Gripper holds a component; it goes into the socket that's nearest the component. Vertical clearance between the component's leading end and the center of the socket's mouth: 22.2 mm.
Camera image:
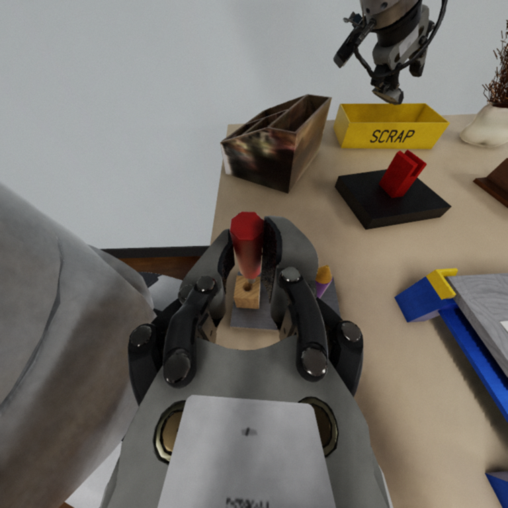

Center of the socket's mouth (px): [247, 286]
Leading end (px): [251, 280]
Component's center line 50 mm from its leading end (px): [250, 266]
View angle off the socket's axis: 26°
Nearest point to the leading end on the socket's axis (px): [246, 278]
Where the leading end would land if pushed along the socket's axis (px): [252, 288]

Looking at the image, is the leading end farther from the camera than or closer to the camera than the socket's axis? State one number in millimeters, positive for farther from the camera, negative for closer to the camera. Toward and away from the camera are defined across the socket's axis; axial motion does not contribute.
-3.2

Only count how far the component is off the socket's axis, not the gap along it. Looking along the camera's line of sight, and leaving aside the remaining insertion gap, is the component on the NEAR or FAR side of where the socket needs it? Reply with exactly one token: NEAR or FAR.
NEAR

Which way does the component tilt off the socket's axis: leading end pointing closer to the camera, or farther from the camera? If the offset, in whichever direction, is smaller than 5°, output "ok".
Farther

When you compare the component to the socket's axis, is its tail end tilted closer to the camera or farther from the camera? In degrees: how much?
Closer, 13°
